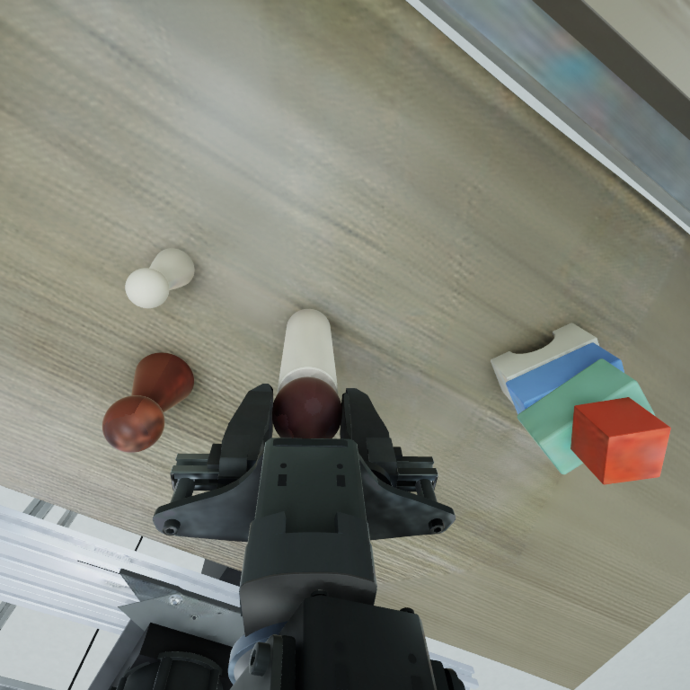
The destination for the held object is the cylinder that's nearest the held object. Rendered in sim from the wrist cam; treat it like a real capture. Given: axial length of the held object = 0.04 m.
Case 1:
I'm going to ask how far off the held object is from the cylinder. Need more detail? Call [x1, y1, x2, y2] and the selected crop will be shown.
[250, 370, 360, 480]
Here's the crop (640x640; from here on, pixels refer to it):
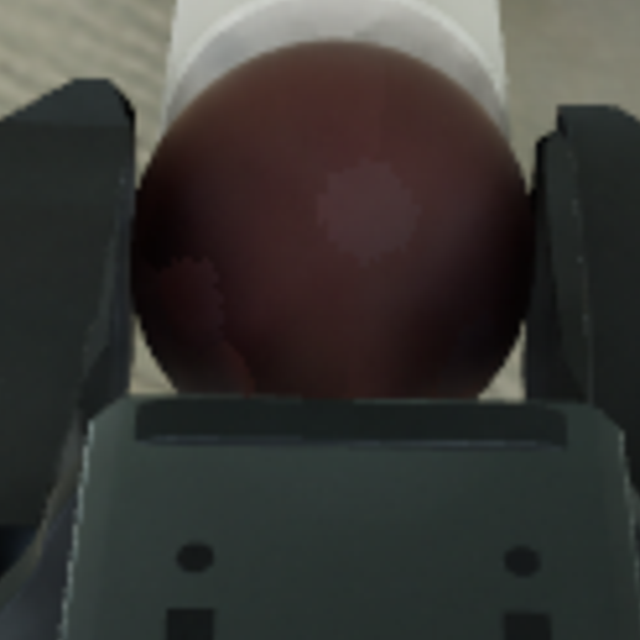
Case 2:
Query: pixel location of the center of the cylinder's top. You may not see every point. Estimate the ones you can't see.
[335, 151]
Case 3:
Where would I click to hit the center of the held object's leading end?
[334, 191]
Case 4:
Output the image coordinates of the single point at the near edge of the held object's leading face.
[336, 30]
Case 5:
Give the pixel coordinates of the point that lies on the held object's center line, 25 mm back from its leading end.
[331, 358]
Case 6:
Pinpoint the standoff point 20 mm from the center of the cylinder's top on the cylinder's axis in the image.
[334, 283]
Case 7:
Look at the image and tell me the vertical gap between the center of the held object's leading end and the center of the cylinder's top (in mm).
0.8 mm
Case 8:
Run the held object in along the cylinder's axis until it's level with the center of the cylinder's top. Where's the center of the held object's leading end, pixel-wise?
[334, 186]
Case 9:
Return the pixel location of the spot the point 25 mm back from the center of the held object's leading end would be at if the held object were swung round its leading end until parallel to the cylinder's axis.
[332, 364]
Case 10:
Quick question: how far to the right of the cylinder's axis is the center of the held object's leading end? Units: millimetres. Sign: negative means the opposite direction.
0.0
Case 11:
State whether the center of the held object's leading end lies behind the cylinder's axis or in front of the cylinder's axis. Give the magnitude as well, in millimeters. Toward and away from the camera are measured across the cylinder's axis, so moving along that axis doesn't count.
Behind, 3.3 mm
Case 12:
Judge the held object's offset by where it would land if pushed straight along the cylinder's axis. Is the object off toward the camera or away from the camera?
away from the camera
